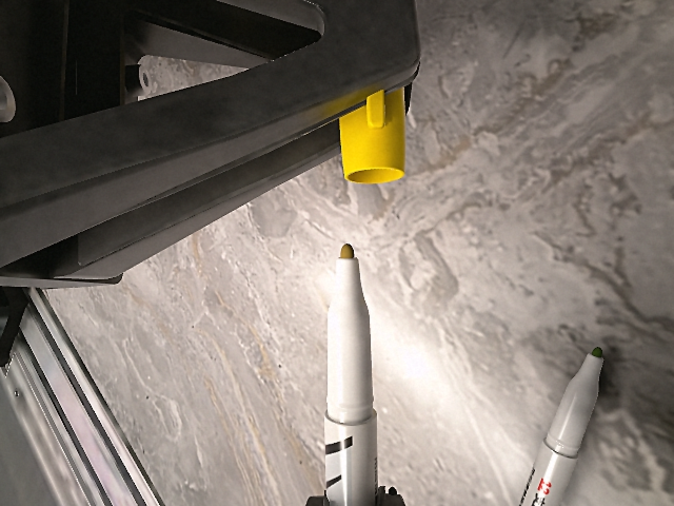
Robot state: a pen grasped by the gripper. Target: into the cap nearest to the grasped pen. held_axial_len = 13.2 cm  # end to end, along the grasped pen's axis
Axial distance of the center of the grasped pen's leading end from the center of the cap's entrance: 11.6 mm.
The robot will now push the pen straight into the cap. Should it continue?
Not yet. Swing the pen's back end 11.3 deg toward the camera, pivoting on its leading end. Move the pen 5.5 mm right and 2.8 mm toward the camera. Then guide it straight in.
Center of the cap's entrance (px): (374, 176)
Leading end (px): (347, 243)
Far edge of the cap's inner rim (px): (374, 183)
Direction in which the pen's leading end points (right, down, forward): [-0.02, -1.00, -0.10]
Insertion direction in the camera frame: [-0.04, -0.99, 0.10]
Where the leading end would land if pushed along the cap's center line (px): (344, 181)
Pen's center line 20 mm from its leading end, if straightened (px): (351, 354)
